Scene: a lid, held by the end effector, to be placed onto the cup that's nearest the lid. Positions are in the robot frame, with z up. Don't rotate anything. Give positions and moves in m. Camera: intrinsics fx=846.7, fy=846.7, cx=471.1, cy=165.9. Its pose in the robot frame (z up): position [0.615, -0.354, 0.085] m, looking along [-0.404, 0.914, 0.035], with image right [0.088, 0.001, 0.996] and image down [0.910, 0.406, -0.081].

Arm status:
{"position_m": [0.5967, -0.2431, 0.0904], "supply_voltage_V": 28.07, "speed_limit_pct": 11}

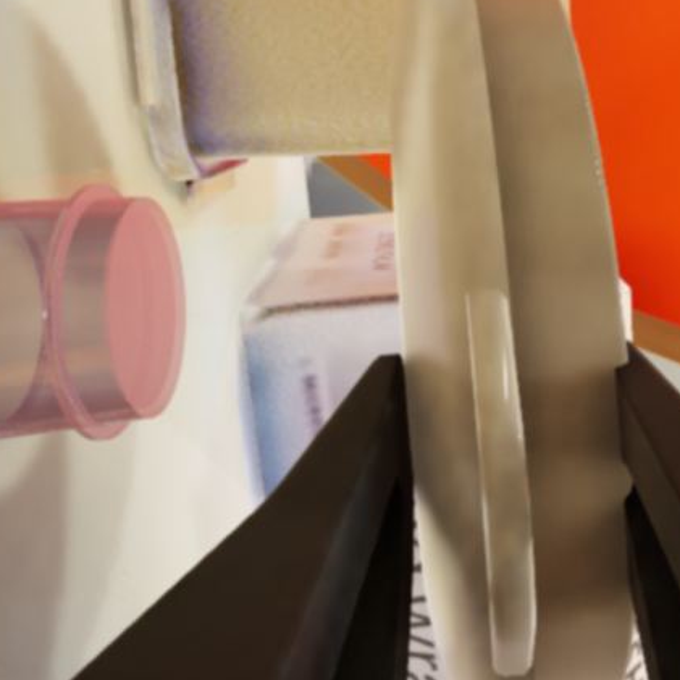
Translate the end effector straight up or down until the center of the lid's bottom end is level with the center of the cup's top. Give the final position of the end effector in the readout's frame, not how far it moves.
[0.5967, -0.2431, 0.0430]
